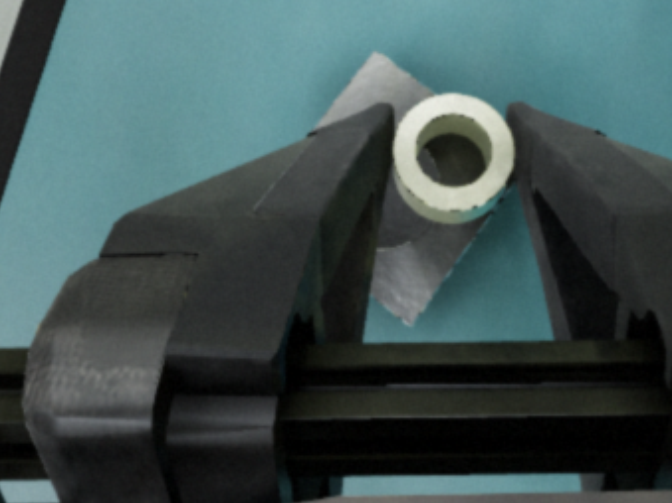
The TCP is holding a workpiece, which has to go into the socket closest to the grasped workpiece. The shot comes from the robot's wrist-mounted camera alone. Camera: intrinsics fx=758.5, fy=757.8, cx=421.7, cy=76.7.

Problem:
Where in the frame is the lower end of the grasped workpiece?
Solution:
(450, 166)
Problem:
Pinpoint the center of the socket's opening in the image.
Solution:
(379, 188)
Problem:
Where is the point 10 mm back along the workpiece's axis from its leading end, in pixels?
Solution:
(453, 152)
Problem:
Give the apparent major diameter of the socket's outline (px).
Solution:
123
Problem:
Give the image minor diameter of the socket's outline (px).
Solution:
121
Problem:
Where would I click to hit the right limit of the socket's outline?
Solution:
(440, 188)
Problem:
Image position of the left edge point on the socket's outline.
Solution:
(319, 188)
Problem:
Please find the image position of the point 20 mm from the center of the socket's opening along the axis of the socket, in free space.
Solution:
(372, 186)
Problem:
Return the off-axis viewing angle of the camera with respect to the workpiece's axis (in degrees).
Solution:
17
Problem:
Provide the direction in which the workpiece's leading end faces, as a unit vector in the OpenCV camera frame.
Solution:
[-0.02, 0.39, 0.92]
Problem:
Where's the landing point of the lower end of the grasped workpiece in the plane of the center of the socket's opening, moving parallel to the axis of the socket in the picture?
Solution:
(450, 167)
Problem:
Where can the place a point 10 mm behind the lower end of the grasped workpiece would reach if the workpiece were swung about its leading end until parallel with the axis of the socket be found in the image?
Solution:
(451, 164)
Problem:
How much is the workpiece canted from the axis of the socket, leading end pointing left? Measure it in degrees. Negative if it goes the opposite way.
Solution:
2
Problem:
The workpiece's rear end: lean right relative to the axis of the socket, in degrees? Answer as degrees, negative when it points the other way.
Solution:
2
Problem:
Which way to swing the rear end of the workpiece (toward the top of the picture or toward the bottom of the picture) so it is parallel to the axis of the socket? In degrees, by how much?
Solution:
14° down
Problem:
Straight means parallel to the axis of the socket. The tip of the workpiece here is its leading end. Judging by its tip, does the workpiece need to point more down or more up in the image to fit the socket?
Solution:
up
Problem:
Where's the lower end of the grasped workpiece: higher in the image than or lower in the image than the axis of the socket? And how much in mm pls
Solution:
5 mm higher
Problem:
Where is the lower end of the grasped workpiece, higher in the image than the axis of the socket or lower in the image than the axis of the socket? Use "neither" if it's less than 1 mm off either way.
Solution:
Higher
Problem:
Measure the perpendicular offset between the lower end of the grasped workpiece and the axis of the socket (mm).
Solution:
16
